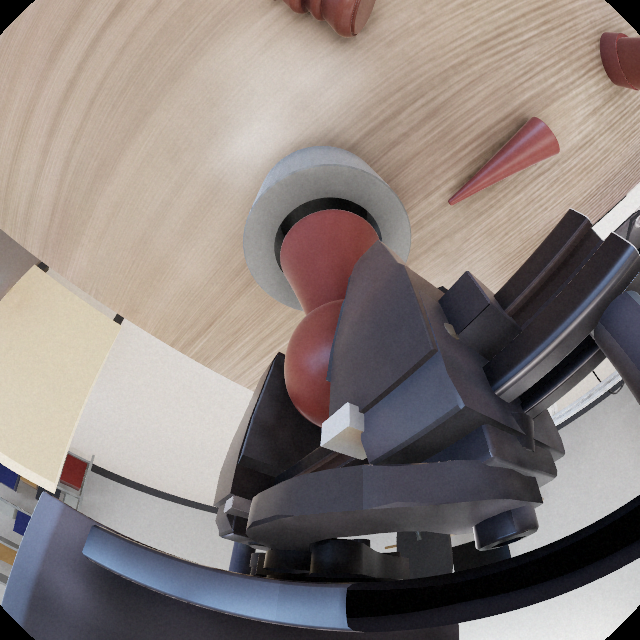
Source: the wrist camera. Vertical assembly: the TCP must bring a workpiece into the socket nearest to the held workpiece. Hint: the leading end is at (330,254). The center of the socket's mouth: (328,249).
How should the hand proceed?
It's lined up and straight, so push it straight in.

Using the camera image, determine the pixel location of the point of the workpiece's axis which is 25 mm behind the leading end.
(339,293)

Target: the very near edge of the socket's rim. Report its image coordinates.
(319,198)

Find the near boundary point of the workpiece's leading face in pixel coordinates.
(322,208)

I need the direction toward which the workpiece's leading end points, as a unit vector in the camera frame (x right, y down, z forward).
[-0.08, -0.67, 0.74]

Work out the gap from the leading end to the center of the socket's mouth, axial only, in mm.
4.1 mm

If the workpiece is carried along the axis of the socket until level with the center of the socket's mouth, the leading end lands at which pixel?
(330,249)

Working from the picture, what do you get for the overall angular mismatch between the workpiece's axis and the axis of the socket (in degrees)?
1°
